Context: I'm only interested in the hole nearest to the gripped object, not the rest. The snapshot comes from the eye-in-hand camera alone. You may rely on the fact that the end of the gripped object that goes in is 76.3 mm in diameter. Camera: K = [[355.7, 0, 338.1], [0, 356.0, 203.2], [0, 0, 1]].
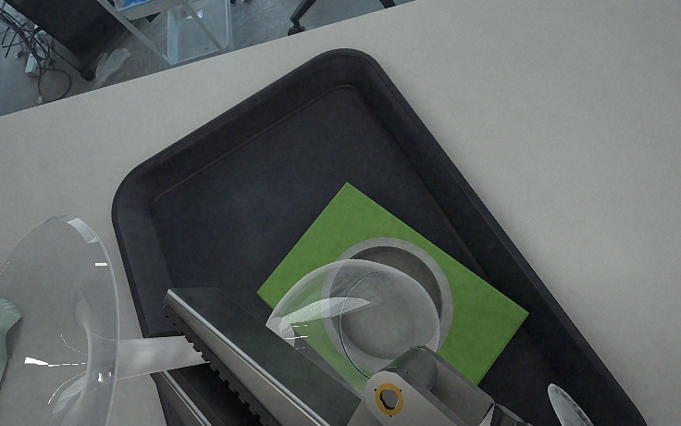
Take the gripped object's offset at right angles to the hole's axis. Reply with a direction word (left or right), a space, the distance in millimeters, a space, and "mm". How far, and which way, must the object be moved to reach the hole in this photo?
left 2.2 mm
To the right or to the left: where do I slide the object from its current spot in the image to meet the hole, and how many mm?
To the left, 2.2 mm
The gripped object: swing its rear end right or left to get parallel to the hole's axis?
right
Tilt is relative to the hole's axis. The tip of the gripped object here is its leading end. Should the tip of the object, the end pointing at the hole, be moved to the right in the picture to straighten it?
No
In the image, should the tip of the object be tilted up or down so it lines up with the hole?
down
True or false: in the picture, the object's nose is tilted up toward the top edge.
True
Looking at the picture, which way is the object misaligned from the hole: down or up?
Down
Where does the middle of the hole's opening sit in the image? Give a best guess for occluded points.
[383, 302]
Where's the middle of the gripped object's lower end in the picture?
[386, 325]
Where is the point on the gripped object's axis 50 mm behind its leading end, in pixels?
[349, 329]
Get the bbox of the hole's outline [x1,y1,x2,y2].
[329, 246, 442, 363]
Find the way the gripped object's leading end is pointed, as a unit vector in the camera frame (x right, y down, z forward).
[0.51, 0.23, 0.83]
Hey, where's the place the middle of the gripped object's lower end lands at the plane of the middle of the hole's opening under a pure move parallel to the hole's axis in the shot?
[387, 325]
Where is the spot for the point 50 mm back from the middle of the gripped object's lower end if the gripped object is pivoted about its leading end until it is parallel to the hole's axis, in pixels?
[376, 327]
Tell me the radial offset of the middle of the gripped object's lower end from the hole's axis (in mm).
15.4 mm
